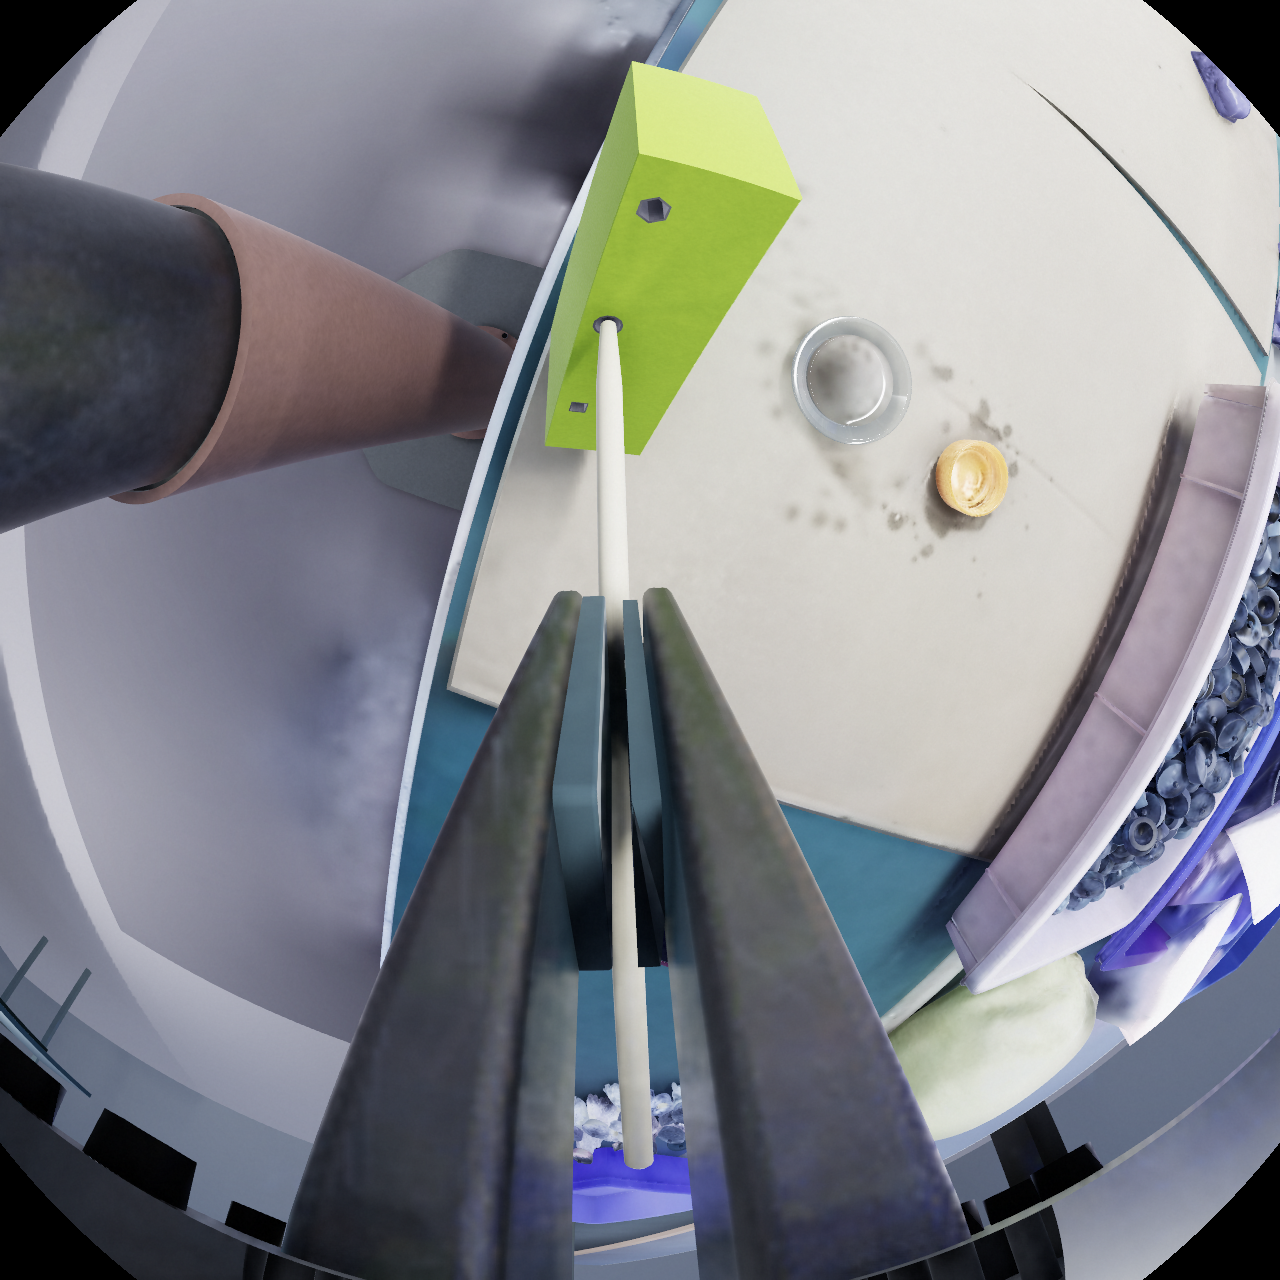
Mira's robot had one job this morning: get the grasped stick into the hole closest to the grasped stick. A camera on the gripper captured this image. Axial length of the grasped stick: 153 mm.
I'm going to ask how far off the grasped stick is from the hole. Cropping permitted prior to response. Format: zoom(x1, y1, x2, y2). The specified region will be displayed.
zoom(510, 270, 680, 440)
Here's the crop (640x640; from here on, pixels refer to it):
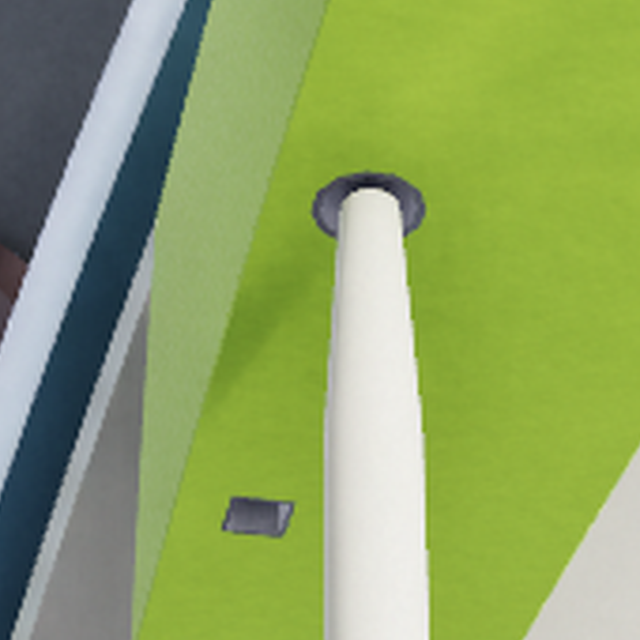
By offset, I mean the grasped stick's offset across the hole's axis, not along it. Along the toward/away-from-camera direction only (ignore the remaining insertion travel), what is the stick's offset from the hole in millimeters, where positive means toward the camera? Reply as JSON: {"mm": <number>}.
{"mm": 4.1}
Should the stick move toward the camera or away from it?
away
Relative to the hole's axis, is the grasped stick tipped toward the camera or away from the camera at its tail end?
Toward
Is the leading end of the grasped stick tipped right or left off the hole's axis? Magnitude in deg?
Left, 0.3 degrees
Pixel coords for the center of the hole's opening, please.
(368, 209)
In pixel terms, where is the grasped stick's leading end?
(369, 205)
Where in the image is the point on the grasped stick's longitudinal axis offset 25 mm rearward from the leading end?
(374, 534)
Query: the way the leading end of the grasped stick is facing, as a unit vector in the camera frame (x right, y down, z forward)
[-0.04, -0.96, 0.29]
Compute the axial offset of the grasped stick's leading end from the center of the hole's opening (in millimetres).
3.5 mm
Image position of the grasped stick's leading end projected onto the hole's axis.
(368, 252)
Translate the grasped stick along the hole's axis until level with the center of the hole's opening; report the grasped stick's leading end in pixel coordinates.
(369, 162)
